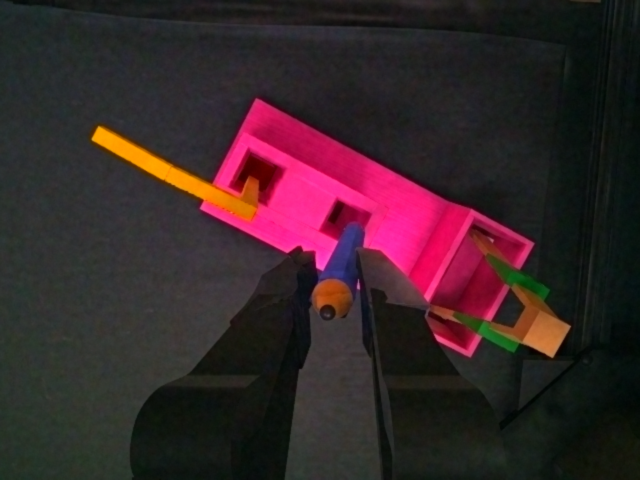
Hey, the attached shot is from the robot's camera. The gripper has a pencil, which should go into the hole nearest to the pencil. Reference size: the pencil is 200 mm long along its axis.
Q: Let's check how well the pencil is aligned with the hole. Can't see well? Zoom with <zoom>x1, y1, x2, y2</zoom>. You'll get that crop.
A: <zoom>290, 180, 410, 300</zoom>
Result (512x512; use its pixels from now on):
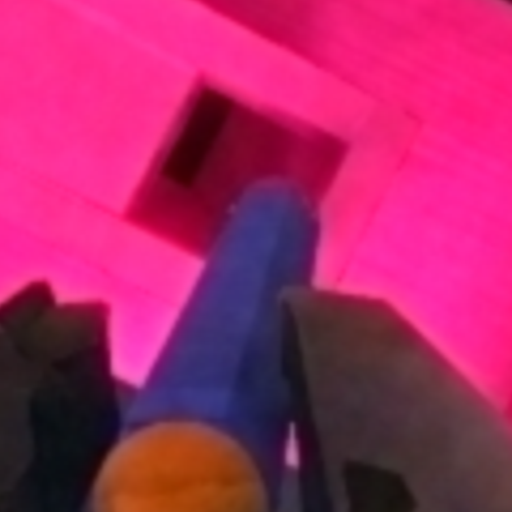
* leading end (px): x=275, y=219
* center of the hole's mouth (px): x=236, y=181
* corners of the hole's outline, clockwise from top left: x=202, y=70, x=346, y=146, x=269, y=291, x=125, y=216
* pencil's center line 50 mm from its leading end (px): x=260, y=263
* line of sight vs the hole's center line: 10°
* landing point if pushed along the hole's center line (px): x=269, y=214
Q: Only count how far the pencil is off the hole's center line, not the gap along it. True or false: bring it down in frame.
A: False
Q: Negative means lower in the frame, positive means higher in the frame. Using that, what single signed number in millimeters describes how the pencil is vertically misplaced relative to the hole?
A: -4.0 mm
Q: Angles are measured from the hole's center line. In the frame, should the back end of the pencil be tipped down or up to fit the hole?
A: down
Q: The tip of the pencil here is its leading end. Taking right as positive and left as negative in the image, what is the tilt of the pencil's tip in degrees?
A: 10°
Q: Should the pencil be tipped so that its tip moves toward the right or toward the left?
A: Its tip should move toward the left.
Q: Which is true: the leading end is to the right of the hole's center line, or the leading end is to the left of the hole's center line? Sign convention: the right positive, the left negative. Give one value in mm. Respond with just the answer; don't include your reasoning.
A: 4.1
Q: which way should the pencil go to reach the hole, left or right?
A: left
